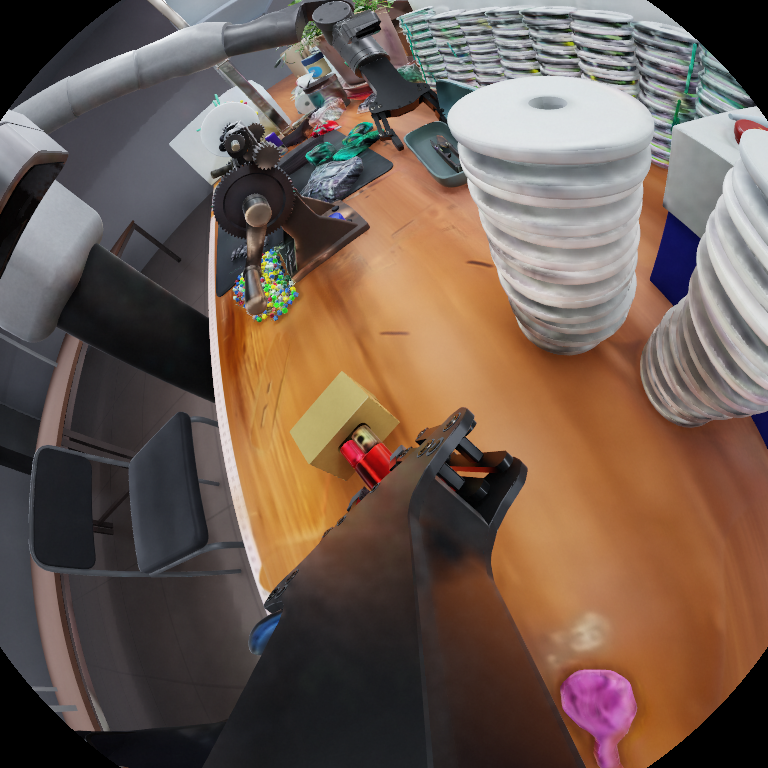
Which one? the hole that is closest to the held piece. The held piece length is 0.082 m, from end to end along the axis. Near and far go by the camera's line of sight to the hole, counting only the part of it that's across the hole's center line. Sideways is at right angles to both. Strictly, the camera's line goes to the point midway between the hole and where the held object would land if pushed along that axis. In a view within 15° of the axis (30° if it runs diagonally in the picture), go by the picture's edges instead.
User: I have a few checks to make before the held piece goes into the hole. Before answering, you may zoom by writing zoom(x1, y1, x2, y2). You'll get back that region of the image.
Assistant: zoom(310, 410, 410, 510)
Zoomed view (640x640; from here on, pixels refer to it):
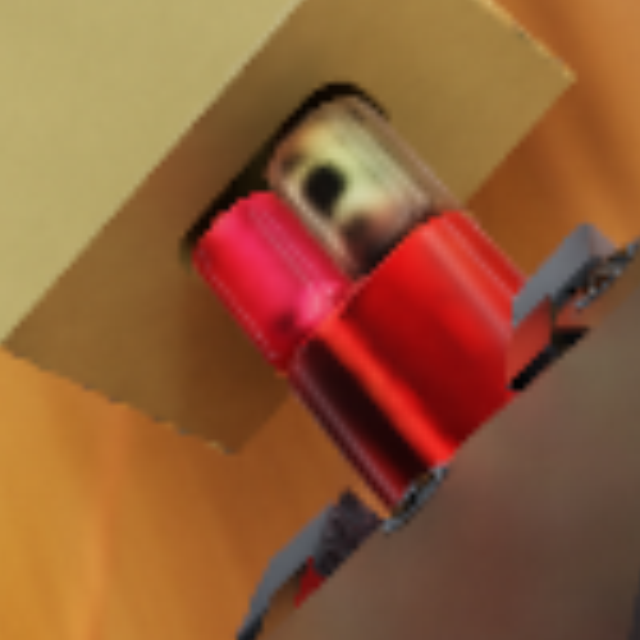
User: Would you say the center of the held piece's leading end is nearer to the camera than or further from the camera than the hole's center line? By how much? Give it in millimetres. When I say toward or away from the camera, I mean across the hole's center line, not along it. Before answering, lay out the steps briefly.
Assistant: Leading end at [280, 183], hole at [285, 190]
Gap along the axis ≈ 0.8 mm
Pushed straight in, it lands at [276, 178]
Its miss has a component of 15.5 px nearer to the camera
Scale that way ≈ 7.58 px/mm
Offset = 15.5 / 7.58 = 2.0 mm
Answer: 2.0 mm nearer
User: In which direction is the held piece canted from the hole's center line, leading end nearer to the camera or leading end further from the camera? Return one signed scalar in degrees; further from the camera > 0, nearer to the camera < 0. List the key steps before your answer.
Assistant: If it were straight, the held piece would be seen about 48° from end-on
It's seen about 53° from end-on
Its tail end leans 53 - 48 = 5° further from the camera, so its leading end points nearer to the camera
Answer: -5
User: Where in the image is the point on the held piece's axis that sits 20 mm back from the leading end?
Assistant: [404, 331]
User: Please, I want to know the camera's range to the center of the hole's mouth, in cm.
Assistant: 18.4 cm
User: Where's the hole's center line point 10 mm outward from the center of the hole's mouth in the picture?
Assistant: [341, 256]
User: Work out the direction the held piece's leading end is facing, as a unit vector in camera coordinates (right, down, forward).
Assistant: [-0.56, -0.51, 0.65]
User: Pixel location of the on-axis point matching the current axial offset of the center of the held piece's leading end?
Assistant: [290, 195]
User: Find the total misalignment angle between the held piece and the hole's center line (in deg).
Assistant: 5
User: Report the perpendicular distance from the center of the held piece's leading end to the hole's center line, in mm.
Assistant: 2.0
